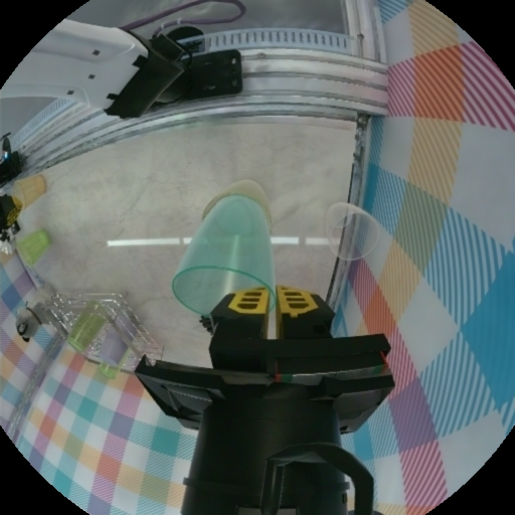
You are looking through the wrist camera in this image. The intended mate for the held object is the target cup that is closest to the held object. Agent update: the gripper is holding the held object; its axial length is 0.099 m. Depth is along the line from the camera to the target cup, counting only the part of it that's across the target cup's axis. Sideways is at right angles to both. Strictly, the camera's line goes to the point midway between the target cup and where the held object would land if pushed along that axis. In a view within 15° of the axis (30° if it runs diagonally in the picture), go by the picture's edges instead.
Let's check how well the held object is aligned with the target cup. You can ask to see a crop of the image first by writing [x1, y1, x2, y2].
[140, 60, 380, 300]
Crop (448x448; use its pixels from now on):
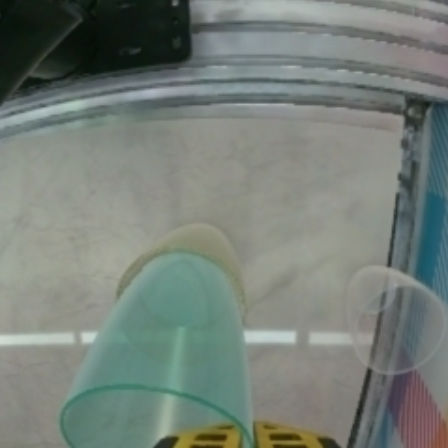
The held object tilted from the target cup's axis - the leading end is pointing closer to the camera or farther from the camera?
Closer
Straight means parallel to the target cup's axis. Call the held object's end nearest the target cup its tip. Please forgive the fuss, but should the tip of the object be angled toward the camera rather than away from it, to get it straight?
No
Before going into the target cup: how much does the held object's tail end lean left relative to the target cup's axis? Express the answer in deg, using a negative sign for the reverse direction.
-5
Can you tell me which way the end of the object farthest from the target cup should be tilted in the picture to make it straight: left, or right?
Left
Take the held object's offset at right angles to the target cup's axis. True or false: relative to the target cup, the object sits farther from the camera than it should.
False
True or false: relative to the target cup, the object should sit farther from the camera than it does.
True
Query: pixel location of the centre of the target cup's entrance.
(179, 311)
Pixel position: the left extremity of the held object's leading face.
(139, 276)
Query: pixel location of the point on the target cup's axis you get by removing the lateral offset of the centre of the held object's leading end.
(176, 317)
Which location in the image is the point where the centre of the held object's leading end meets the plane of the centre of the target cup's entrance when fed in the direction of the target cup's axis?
(186, 284)
